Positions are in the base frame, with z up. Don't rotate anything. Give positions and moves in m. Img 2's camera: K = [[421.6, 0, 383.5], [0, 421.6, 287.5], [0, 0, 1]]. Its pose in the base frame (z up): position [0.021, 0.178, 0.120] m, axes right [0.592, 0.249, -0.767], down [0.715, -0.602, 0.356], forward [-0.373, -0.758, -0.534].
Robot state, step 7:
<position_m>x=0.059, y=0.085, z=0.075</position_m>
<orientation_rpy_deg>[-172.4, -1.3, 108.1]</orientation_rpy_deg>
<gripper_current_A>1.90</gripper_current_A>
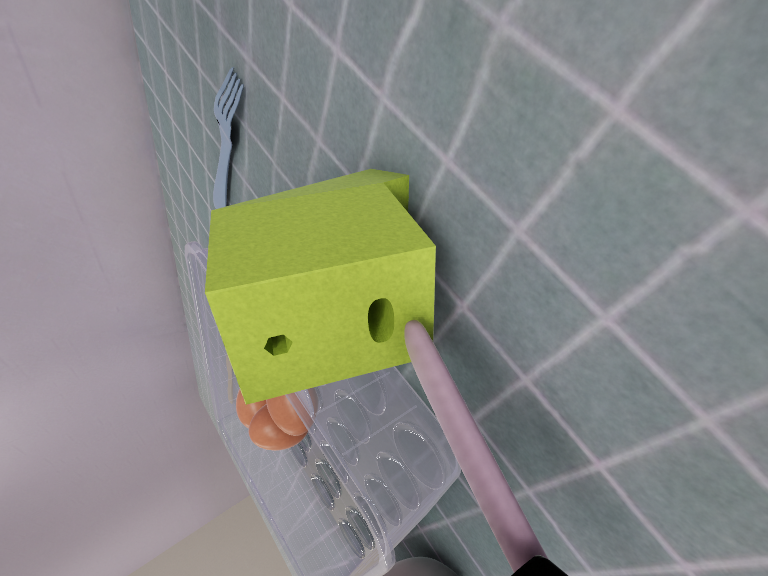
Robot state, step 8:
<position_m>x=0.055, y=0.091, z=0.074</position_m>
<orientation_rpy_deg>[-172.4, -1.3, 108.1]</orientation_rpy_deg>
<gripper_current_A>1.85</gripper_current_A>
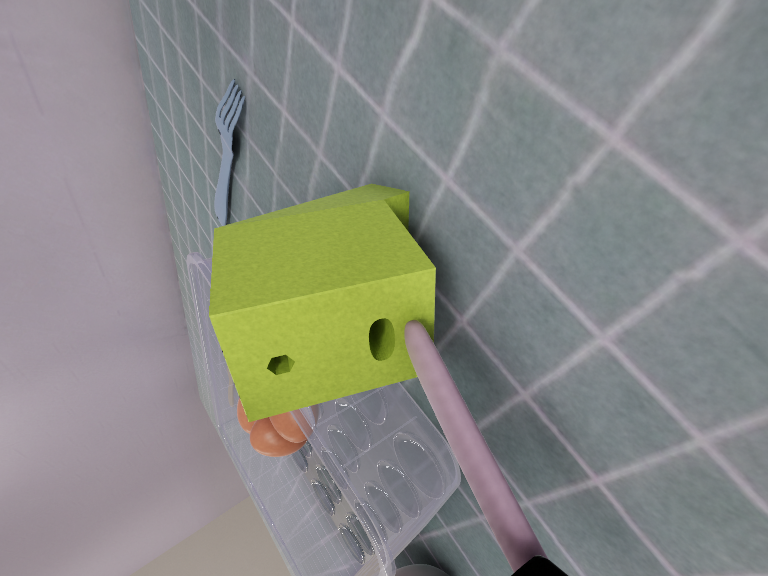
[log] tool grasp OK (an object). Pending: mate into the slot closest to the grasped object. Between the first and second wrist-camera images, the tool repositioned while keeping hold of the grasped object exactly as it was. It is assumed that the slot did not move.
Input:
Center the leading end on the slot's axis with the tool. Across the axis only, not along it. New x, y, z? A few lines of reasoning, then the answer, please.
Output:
Now at x=0.055, y=0.091, z=0.074
Move by x=-0.002, y=-0.005, z=0.009
x: 0.055 - 0.002 = 0.053
y: 0.091 - 0.005 = 0.086
z: 0.074 + 0.009 = 0.083
So: x=0.053, y=0.086, z=0.083
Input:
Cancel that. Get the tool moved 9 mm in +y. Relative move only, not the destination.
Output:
x=0.000, y=0.009, z=0.000
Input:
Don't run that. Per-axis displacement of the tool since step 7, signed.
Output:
x=-0.004, y=0.006, z=-0.001
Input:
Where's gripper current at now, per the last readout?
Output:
1.85 A
